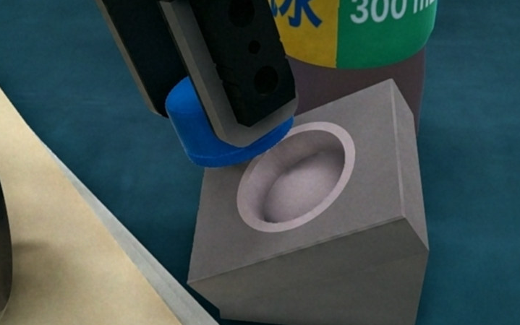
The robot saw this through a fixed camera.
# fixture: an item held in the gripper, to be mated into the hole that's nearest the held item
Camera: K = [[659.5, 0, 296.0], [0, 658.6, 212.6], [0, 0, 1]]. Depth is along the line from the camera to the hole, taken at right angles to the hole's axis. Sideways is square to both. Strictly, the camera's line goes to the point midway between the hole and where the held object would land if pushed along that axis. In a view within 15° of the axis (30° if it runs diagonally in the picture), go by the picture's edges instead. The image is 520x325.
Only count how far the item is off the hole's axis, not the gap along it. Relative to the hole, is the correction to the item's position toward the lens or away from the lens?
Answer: Toward the lens
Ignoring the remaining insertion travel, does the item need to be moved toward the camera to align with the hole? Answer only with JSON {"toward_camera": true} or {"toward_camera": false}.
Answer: {"toward_camera": true}
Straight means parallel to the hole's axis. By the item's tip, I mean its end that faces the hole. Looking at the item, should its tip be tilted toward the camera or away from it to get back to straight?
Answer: away
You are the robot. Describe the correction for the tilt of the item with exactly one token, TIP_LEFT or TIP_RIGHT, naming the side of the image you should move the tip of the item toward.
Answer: TIP_RIGHT
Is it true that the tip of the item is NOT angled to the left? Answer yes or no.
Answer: no
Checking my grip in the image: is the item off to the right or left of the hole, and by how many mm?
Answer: Left, 4 mm
